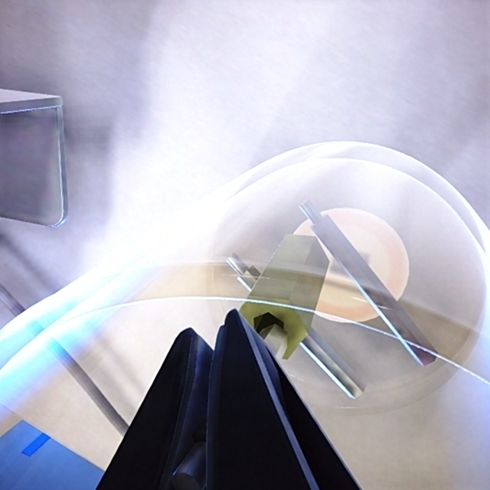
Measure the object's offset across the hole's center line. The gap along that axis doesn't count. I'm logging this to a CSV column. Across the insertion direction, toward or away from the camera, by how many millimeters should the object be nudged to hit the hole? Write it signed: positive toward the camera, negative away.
0.7
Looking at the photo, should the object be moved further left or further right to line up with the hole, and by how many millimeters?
Further left, 1.8 mm
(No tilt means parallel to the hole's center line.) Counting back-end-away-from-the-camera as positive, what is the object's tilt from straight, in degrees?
-15.1 degrees
